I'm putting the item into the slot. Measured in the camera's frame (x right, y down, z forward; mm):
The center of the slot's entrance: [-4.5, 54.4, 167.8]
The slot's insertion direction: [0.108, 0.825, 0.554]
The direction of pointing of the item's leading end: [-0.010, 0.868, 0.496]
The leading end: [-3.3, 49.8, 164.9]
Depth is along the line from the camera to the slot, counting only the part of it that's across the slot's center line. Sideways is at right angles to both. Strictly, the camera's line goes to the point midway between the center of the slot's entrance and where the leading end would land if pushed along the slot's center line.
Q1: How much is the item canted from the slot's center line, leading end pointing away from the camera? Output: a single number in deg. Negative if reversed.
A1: -3
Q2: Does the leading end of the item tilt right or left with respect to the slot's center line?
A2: left
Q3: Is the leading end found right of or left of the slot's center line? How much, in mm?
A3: right, 1.8 mm
